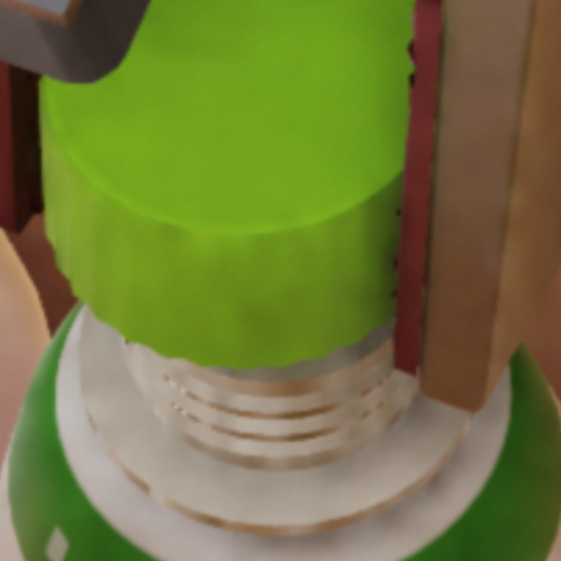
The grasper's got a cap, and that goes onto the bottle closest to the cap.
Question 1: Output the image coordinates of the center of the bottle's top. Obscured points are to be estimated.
(276, 253)
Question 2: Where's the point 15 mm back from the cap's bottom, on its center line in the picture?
(242, 83)
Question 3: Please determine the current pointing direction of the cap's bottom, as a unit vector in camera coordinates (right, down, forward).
[0.04, 0.59, 0.81]
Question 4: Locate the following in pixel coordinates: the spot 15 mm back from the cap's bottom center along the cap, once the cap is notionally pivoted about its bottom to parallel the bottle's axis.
(239, 92)
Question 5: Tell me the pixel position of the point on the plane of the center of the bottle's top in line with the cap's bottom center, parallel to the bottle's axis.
(252, 309)
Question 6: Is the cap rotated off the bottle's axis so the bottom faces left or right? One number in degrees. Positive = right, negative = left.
-1
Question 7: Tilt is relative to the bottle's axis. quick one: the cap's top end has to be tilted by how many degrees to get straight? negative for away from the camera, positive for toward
+3°
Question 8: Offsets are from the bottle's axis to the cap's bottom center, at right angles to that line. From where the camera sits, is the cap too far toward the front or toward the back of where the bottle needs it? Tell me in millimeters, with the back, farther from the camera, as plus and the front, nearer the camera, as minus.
-5.3 mm
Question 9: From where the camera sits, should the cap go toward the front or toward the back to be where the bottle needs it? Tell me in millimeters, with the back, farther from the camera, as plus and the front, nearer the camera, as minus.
+5.3 mm
